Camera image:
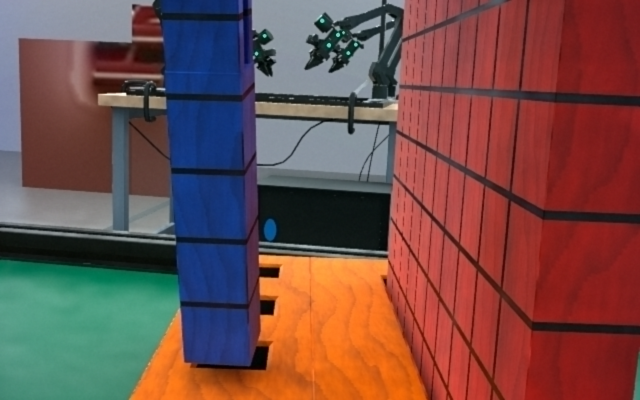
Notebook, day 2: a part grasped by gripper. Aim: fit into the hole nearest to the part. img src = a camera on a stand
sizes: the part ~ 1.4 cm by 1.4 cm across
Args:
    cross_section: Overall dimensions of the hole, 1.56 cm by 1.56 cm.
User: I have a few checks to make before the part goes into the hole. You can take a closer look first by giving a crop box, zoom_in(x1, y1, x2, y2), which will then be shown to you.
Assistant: zoom_in(0, 70, 330, 400)
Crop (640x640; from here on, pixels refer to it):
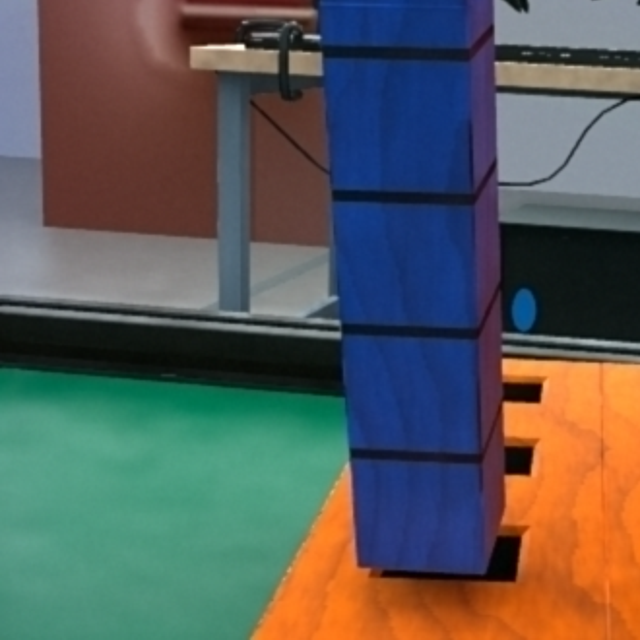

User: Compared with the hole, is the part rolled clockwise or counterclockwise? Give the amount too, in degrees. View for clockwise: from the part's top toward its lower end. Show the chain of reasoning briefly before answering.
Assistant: Across its lower end, its midline runs from [372, 534] to [496, 540]
Matched to the hole, that would run from [371, 537] to [496, 537]
So it's rolled about 5° clockwise
=> 5° clockwise

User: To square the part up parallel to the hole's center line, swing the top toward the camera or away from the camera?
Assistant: away

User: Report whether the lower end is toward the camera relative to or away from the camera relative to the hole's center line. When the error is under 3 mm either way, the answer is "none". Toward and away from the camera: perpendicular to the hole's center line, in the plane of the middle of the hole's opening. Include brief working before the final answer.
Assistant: Lower end at [434, 537], hole at [453, 550]
Gap along the axis ≈ 5.0 mm
Pushed straight in, it lands at [433, 580]
Its miss has a component of 29.7 px toward the camera
Scale that way ≈ 3.45 px/mm
Offset = 29.7 / 3.45 = 8.6 mm
=> toward

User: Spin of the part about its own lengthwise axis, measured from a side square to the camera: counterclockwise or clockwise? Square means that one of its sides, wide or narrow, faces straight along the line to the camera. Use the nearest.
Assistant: clockwise

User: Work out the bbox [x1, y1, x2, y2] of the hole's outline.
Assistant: [373, 522, 526, 580]

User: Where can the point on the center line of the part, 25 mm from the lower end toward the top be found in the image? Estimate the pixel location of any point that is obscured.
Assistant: [424, 331]

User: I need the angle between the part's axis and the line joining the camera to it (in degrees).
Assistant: 58

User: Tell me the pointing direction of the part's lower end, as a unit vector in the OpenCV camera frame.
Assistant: [-0.01, 0.94, 0.34]

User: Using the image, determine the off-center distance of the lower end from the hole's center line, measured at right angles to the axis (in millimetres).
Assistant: 8.9
